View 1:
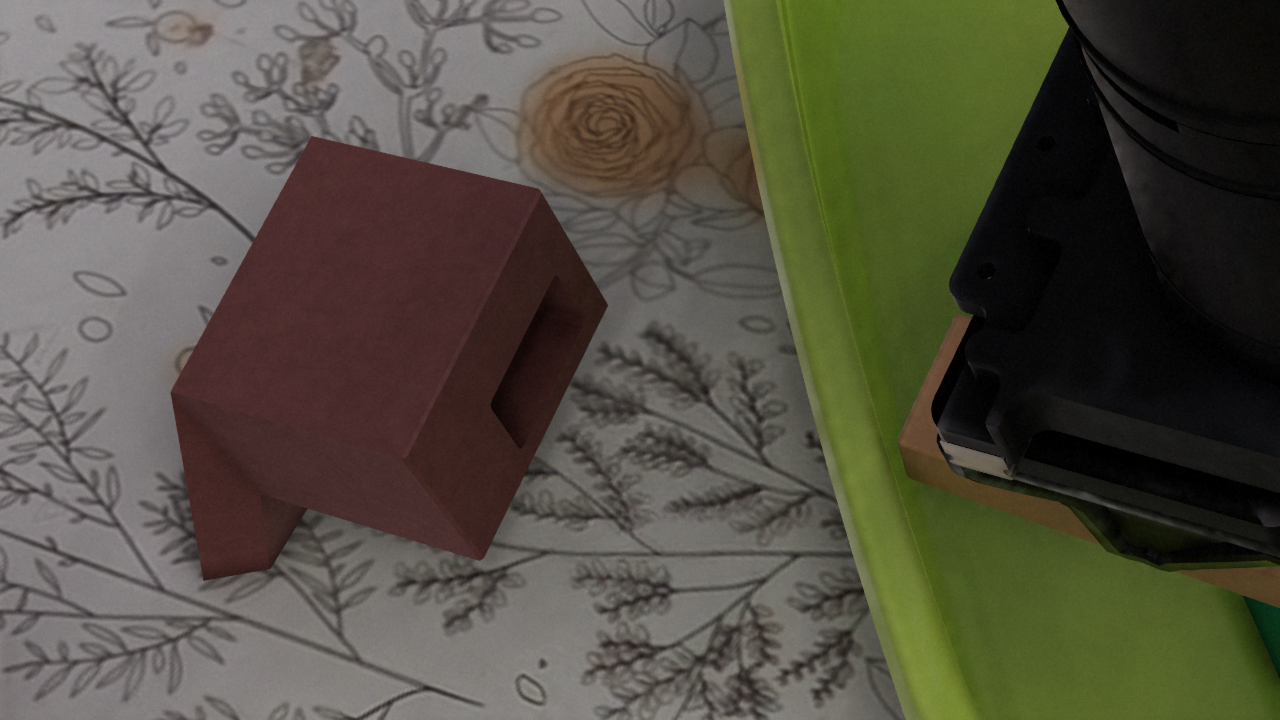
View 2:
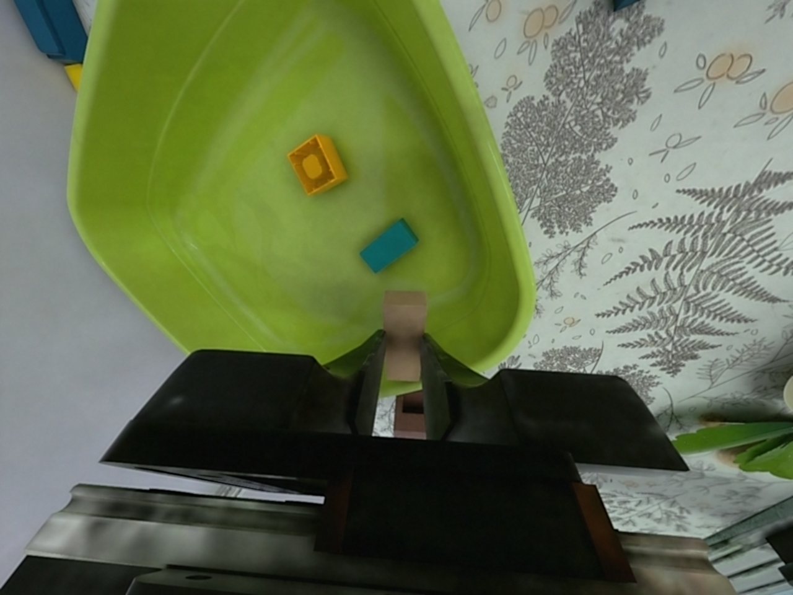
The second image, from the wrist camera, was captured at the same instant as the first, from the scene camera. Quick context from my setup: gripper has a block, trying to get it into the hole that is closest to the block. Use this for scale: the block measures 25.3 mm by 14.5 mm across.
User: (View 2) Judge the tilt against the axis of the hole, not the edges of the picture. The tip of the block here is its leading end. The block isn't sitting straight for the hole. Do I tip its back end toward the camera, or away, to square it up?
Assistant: Toward

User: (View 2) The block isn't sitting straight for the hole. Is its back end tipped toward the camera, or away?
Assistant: Away

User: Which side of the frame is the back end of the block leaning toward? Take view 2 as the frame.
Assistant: Right

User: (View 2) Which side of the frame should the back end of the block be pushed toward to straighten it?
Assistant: Left

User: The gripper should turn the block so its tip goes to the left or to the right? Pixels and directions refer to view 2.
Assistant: So the tip goes to the right.

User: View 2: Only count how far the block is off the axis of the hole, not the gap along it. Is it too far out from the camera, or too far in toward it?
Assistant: Too far in toward the camera, 2.0 mm.

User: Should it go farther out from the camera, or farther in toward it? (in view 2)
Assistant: Farther out from the camera, 2.0 mm.

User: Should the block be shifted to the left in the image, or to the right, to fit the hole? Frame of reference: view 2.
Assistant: It should be shifted to the right.
